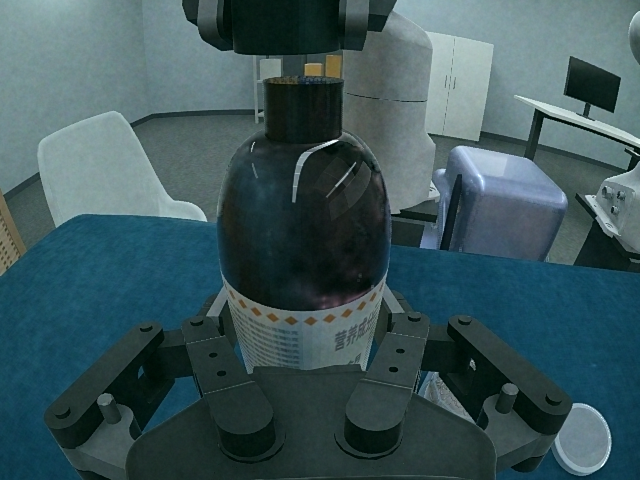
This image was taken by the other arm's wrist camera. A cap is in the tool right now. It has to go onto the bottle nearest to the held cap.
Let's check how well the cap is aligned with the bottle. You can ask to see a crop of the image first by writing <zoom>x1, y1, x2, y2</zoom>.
<zoom>140, 0, 360, 220</zoom>
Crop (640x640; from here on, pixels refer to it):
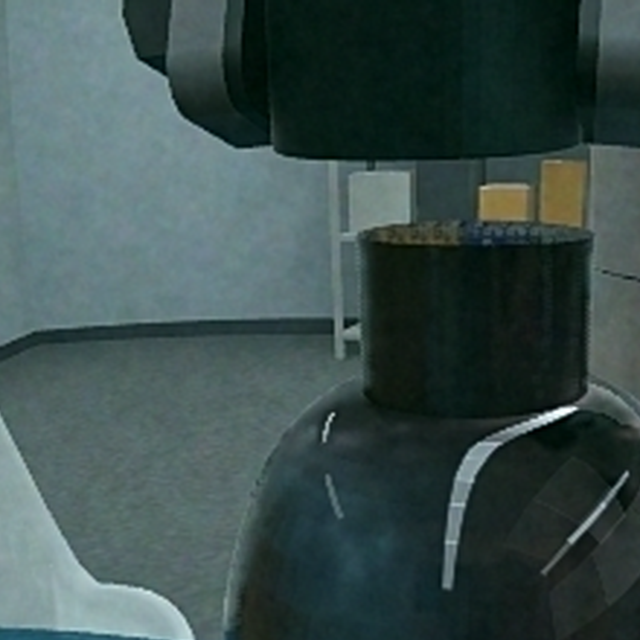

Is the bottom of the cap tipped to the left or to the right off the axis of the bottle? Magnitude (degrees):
0°

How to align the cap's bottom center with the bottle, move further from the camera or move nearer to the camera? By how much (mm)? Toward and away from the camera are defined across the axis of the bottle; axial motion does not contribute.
Hard to tell from this view: probably between 3.0 mm nearer and 10.0 mm further. A closer look or another angle would help.

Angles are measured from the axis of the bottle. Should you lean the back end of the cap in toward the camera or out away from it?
away

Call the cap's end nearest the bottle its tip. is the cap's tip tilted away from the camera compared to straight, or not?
yes

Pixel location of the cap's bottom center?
[427, 139]

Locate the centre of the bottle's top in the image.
[475, 229]

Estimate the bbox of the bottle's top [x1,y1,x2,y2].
[356, 219, 595, 242]

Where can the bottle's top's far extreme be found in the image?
[473, 219]

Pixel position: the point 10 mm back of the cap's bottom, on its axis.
[426, 35]

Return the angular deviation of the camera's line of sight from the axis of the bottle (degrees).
84

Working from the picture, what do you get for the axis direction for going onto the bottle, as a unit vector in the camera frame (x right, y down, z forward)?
[-0.02, 0.82, 0.57]

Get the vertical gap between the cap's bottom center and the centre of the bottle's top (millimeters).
9.6

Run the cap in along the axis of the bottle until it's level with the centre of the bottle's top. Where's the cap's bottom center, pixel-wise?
[427, 238]

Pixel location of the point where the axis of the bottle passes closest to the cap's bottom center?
[476, 138]
